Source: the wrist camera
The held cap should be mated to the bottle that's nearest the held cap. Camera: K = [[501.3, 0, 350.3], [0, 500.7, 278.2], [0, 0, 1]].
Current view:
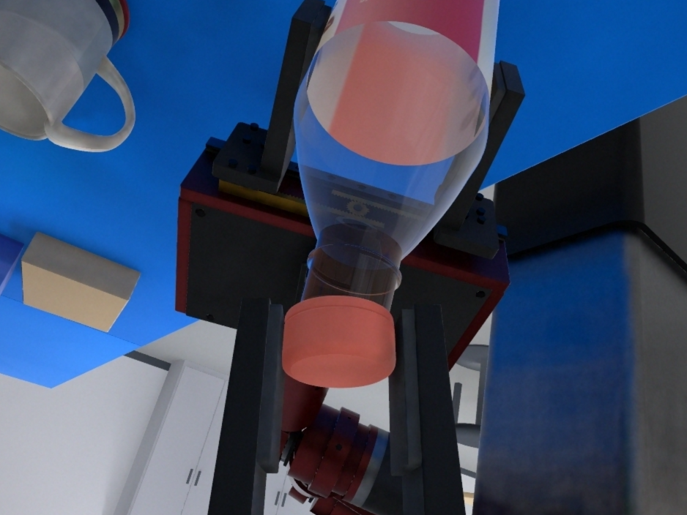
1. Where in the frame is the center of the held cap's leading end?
(339, 320)
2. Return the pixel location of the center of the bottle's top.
(343, 314)
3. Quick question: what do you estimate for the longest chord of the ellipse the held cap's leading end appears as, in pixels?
108 px
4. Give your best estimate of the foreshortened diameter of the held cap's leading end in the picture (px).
48 px
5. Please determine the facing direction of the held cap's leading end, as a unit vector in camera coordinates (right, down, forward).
[0.01, -0.86, 0.51]
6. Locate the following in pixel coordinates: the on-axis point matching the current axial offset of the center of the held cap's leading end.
(340, 326)
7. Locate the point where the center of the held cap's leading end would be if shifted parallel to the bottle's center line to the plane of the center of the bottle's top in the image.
(342, 307)
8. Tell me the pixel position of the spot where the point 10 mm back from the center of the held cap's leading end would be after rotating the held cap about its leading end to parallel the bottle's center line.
(330, 354)
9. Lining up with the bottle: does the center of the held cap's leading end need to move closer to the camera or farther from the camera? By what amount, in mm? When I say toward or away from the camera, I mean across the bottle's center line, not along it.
Farther, 4.7 mm
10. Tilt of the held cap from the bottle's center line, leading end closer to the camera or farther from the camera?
Farther
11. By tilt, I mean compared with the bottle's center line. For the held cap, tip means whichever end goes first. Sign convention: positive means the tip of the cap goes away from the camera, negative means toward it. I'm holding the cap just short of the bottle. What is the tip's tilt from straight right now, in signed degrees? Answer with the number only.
6
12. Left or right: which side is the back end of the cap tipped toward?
Right
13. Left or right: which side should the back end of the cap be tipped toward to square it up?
Left
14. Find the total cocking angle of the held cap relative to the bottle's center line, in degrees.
12°
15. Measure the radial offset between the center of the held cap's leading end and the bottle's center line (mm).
4.8 mm
